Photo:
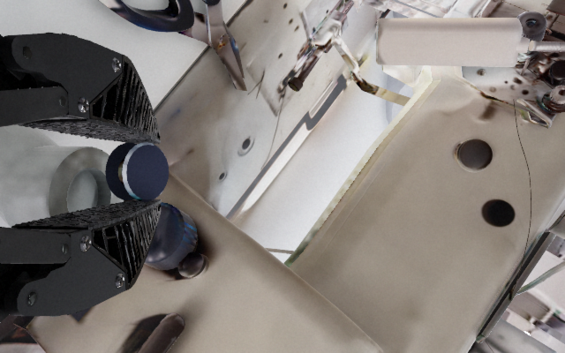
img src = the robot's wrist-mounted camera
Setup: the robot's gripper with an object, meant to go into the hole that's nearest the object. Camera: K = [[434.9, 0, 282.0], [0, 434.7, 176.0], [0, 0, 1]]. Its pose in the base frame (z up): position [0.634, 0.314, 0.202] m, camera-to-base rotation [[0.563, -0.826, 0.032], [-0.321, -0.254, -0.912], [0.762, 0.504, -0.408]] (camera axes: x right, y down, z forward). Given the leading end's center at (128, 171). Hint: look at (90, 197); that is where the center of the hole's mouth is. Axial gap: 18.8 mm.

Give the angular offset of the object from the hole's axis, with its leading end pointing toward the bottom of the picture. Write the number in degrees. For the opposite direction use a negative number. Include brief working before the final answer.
Leading end at (128, 171)
10 mm back along its center line: (143, 172)
If it were straight, that would be at (146, 172)
The difference has a component of 0.2 px toward the bottom of the picture
At about 2.29 px/mm, that's 0.2 / 2.29 = 0.1 mm
Its tail end leans asin(0.1 / 10) = 1° that way, so its leading end points toward the top of the picture
Final answer: -1

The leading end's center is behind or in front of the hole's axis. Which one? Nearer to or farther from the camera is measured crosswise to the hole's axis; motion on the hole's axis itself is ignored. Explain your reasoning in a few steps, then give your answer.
Leading end at (128, 171), hole at (90, 197)
Gap along the axis ≈ 18.8 mm
Pushed straight in, it lands at (94, 170)
Its miss has a component of 2.6 px away from the viewer
Scale that way ≈ 1.64 px/mm
Offset = 2.6 / 1.64 = 1.6 mm
Final answer: behind

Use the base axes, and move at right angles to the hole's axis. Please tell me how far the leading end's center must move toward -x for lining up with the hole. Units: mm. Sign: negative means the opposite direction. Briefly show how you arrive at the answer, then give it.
Move toward the bottom of the picture ≈ 12.4 mm, along [-0.85, -0.20, 0.48]
Move away from the viewer ≈ -1.6 mm, along [0.18, -0.98, -0.10]
x: 12.4 × -0.85 + -1.6 × 0.18 = -10.8 mm
Final answer: +10.8

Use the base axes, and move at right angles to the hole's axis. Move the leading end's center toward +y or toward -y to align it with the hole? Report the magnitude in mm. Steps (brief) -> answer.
Move toward the bottom of the picture ≈ 12.4 mm, along [-0.85, -0.20, 0.48]
Move away from the viewer ≈ -1.6 mm, along [0.18, -0.98, -0.10]
y: 12.4 × -0.2 + -1.6 × -0.98 = -0.9 mm
Final answer: 0.9 mm -y

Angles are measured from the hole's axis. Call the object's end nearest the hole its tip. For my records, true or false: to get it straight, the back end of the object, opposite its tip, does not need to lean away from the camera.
False

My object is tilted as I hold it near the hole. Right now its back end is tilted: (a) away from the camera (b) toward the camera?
b

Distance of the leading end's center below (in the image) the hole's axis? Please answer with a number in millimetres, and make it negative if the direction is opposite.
-12.4

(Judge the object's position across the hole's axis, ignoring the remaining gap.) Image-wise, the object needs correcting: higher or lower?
Lower

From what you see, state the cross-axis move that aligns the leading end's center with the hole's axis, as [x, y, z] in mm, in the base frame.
[-10.9, -0.9, 6.1]

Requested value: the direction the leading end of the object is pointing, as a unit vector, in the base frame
[-0.44, -0.19, -0.88]

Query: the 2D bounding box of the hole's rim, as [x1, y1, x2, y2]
[66, 167, 111, 227]

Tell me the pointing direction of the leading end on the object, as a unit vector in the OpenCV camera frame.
[-0.85, -0.03, 0.52]

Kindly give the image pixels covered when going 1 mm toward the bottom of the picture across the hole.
2.2
